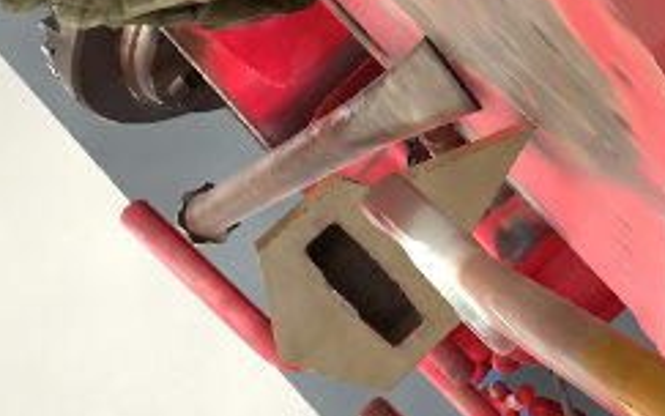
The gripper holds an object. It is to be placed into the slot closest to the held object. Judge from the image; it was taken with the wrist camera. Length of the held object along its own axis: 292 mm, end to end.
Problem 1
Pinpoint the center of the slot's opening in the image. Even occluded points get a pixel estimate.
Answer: (364, 284)

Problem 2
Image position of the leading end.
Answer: (429, 252)

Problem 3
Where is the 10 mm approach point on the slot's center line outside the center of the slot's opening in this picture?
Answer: (366, 288)

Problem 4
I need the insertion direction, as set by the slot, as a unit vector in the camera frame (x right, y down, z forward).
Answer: [-0.23, 0.06, 0.97]

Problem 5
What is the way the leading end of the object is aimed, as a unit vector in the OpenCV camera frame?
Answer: [-0.32, 0.00, 0.95]

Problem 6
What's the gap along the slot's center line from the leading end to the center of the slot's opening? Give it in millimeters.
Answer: Hard to tell from nearly end-on: about 185 to 237 mm. A side view would help.

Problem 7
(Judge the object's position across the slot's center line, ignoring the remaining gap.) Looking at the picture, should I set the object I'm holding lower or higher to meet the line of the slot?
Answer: lower

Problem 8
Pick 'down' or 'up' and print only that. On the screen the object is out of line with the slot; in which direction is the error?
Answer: up

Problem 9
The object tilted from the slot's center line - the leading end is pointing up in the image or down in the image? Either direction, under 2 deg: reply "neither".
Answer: up

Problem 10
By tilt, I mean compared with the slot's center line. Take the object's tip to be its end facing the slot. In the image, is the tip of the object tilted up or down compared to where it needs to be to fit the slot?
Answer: up
